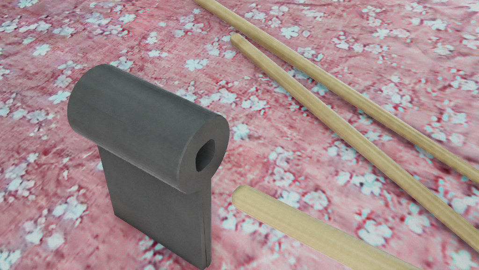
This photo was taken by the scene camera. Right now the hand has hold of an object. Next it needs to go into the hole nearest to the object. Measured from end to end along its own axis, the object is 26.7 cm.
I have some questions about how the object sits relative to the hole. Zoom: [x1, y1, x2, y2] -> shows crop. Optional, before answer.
[140, 80, 330, 270]
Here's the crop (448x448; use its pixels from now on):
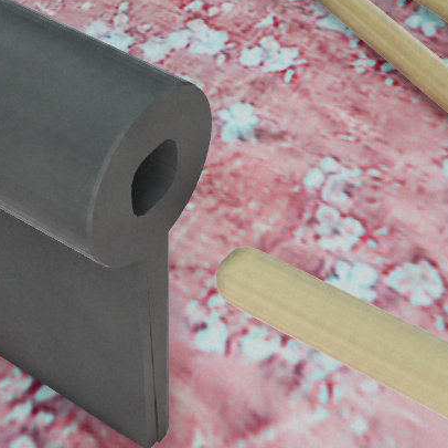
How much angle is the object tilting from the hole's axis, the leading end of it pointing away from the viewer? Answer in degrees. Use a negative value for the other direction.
8
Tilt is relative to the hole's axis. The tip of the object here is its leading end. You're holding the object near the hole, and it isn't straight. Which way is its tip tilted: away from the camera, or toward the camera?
away
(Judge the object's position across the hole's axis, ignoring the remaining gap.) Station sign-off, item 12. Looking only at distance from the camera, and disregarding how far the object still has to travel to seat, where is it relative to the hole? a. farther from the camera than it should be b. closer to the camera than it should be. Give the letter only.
b
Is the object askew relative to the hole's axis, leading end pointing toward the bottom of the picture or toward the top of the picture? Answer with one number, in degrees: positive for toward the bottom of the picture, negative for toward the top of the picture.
1
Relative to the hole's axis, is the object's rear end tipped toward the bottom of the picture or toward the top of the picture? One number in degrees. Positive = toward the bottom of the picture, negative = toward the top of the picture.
-1
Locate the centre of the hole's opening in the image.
(154, 177)
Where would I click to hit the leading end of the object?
(225, 267)
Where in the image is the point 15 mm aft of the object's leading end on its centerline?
(323, 317)
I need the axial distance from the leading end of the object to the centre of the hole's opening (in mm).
16.5 mm
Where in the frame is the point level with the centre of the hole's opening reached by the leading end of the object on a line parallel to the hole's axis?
(121, 212)
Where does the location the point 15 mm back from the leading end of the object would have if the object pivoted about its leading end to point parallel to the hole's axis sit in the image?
(328, 322)
